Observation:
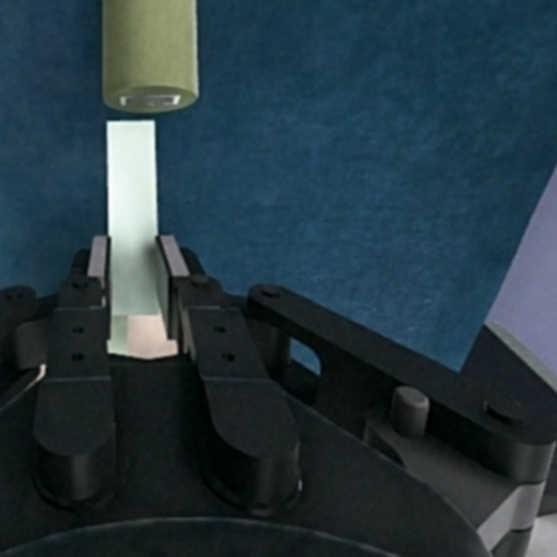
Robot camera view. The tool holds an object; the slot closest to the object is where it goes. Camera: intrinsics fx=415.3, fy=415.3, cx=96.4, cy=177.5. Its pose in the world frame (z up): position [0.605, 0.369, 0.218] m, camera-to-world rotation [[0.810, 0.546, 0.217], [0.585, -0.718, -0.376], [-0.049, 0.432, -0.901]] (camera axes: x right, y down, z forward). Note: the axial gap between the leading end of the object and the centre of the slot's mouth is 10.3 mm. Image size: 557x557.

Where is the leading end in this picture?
(130, 123)

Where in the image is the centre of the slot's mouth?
(149, 100)

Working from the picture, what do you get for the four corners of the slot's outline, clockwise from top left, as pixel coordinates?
(125, 97), (175, 96), (173, 103), (125, 104)

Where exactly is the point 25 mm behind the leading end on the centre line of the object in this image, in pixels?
(131, 183)

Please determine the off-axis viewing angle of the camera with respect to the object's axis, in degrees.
76

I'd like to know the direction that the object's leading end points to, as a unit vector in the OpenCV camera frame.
[-0.01, -0.99, 0.11]

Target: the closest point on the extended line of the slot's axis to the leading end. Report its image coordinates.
(149, 124)

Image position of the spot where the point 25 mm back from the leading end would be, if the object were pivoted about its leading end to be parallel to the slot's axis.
(130, 183)

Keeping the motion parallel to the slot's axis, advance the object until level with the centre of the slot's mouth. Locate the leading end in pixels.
(130, 99)

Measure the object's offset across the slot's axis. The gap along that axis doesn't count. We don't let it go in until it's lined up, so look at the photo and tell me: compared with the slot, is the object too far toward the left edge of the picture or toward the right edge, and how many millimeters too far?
Toward the left edge, 8 mm

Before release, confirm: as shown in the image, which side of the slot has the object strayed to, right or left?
Left

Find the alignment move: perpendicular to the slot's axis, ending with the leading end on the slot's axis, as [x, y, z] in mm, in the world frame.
[7.3, 4.1, -1.9]

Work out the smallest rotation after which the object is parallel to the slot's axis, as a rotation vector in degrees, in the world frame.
[1, 0, -1]

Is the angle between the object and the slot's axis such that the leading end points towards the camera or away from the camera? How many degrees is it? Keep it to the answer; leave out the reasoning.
0 deg

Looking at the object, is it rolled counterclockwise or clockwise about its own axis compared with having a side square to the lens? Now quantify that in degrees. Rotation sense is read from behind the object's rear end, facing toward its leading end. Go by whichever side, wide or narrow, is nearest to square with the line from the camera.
4 deg clockwise

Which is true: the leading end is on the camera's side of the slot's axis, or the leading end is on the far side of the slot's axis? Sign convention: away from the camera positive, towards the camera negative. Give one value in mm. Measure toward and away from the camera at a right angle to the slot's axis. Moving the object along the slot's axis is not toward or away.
-3

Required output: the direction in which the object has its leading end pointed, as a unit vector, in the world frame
[-0.53, 0.66, -0.53]
